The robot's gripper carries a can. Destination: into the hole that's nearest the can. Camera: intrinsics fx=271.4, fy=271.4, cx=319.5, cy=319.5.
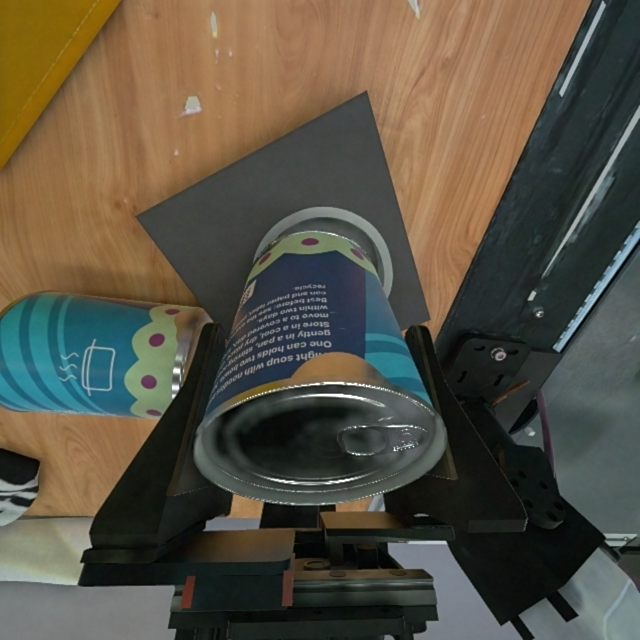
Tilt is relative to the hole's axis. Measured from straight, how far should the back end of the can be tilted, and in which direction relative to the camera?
10.0°, toward the camera
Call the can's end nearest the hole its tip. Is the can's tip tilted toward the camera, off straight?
Yes.
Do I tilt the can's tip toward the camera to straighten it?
No.
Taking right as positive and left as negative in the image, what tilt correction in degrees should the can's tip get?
-1.7°
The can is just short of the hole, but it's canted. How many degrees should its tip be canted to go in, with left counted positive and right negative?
+1.7°
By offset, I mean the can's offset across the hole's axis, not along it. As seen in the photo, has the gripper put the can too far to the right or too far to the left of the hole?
It has put it too far to the left.
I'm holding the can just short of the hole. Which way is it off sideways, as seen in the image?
Left.
